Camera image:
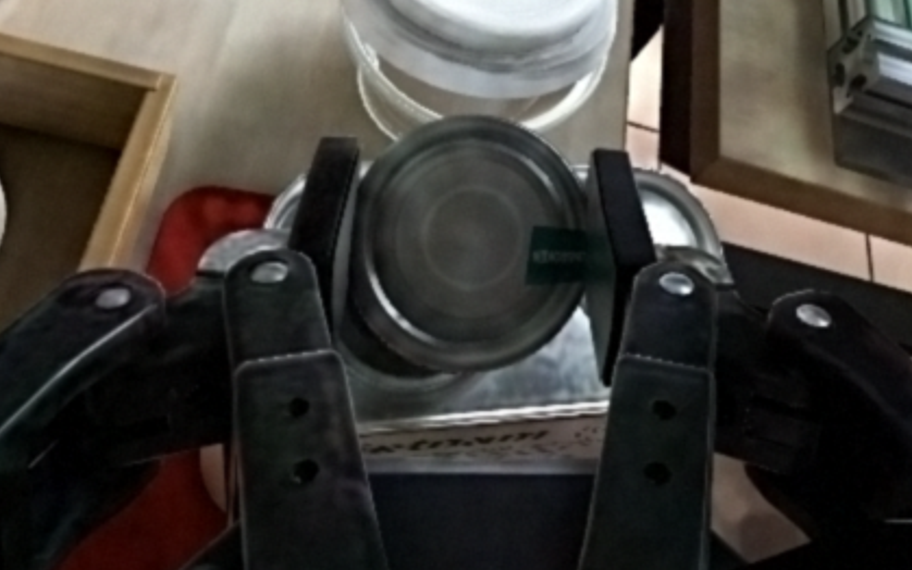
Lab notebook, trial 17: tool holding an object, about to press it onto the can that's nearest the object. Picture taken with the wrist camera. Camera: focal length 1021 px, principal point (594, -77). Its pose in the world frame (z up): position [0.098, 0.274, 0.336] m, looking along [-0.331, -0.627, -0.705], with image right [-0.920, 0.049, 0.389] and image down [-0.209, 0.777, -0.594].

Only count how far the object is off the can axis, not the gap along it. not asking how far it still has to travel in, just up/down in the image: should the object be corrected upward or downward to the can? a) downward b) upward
b
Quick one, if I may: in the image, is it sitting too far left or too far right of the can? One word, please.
left
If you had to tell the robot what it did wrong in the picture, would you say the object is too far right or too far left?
I'd say it's too far left.
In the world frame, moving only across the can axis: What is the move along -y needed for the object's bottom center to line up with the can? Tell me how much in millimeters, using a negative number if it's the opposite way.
10.5
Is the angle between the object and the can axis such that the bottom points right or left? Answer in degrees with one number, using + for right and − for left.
10
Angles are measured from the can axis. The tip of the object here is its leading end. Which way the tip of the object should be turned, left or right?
It should be turned to the left.
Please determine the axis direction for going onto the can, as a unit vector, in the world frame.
[0.00, 0.00, -1.00]
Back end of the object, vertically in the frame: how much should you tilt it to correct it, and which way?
14°, up
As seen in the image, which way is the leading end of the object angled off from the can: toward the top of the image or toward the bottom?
top
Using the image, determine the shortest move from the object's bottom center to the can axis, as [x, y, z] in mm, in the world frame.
[-2.7, -10.5, 0.0]
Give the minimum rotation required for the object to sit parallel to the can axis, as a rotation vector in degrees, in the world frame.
[14, -11, 0]
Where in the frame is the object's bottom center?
(466, 246)
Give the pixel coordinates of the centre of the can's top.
(423, 270)
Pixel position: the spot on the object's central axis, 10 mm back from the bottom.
(471, 238)
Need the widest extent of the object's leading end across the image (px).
245 px
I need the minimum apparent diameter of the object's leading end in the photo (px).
233 px
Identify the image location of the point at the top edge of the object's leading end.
(478, 131)
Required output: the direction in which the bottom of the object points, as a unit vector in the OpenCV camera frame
[-0.21, 0.42, 0.88]
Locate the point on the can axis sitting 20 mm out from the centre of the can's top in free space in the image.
(449, 235)
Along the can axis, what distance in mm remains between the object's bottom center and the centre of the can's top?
40.8 mm
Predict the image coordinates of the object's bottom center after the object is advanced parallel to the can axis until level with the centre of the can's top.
(408, 318)
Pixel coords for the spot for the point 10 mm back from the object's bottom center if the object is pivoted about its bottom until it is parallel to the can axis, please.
(483, 225)
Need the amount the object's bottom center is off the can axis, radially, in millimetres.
10.9 mm
